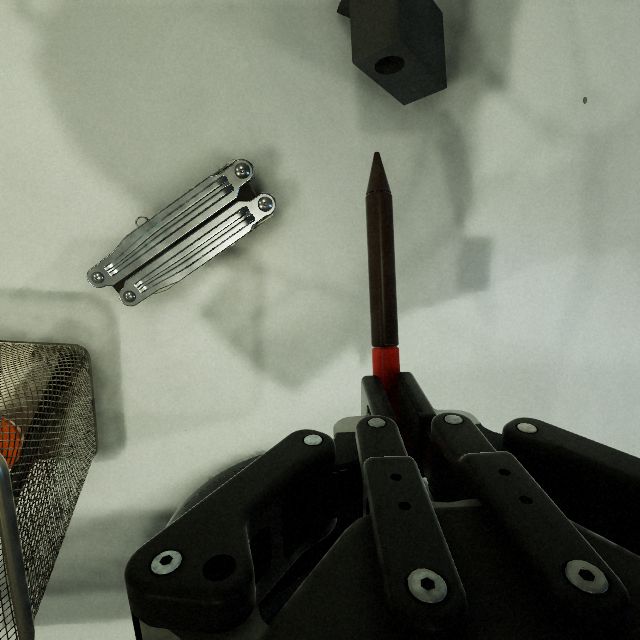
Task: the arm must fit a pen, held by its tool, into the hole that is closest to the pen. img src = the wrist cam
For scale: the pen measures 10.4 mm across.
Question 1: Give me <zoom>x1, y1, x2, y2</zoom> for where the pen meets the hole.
<zoom>300, 0, 560, 260</zoom>
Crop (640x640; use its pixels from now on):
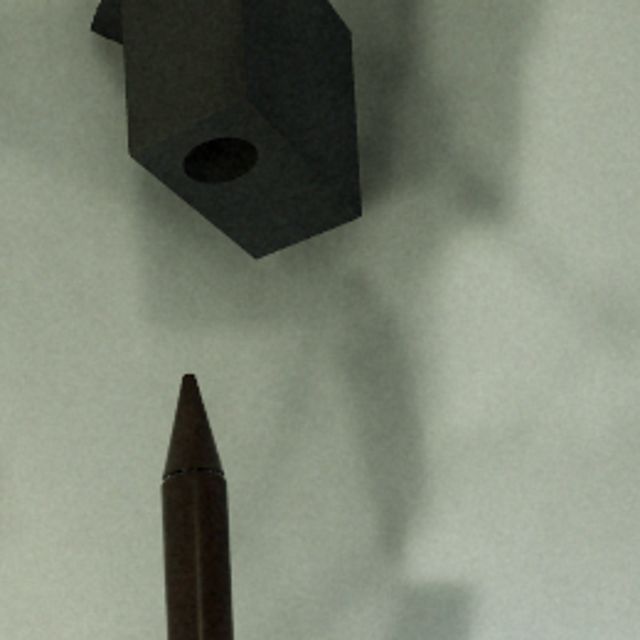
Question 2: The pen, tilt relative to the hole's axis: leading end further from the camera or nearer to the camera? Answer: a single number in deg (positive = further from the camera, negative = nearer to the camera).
-1
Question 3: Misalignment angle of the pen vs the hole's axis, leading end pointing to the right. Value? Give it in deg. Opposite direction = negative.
0
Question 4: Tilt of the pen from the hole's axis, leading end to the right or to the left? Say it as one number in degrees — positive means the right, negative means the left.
0
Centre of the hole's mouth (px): [220, 161]
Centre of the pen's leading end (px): [188, 375]
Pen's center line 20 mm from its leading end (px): [194, 502]
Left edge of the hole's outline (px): [182, 166]
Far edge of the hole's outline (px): [220, 183]
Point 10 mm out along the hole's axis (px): [223, 223]
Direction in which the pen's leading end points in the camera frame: [-0.04, -1.00, 0.02]
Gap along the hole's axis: 33.9 mm
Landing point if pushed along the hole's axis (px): [177, 164]
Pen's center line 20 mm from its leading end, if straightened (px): [195, 501]
